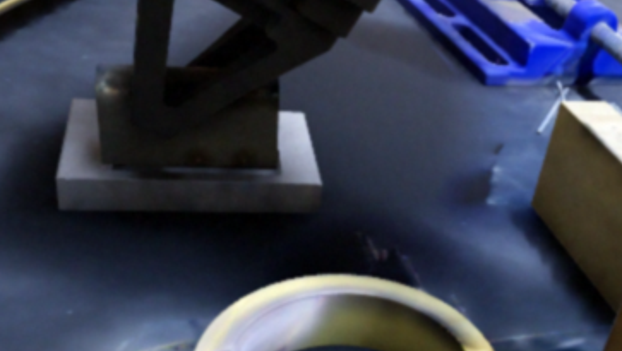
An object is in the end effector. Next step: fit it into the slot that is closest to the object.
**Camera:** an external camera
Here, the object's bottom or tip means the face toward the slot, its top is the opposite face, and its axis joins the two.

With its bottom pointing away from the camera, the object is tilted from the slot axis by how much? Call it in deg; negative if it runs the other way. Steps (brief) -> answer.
Bottom at [193, 154]
30 mm back along its center line: [191, 83]
If it were straight, that would be at [194, 85]
The difference has a component of 2.1 px away from the camera
At about 1.16 px/mm, that's 2.1 / 1.16 = 1.8 mm
Its top leans asin(1.8 / 30) = 3° that way, so its bottom points toward the camera
Answer: -3

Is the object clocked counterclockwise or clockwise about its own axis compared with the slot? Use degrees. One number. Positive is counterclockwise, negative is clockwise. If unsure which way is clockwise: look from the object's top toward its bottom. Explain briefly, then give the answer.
Across its bottom, its midline runs from [104, 153] to [275, 154]
Matched to the slot, that would run from [104, 152] to [275, 155]
So it's rolled about 0°
Answer: 0

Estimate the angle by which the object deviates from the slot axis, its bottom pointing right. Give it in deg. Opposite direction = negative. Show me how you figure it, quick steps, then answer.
Bottom at [193, 154]
30 mm back along its center line: [191, 83]
If it were straight, that would be at [194, 85]
The difference has a component of 3.0 px left
At about 2.87 px/mm, that's 3.0 / 2.87 = 1.0 mm
Its top leans asin(1.0 / 30) = 2° that way, so its bottom points right
Answer: +2
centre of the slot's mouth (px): [197, 159]
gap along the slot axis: 3.2 mm
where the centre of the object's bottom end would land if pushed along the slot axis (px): [193, 160]
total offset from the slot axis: 2.4 mm
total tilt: 4°
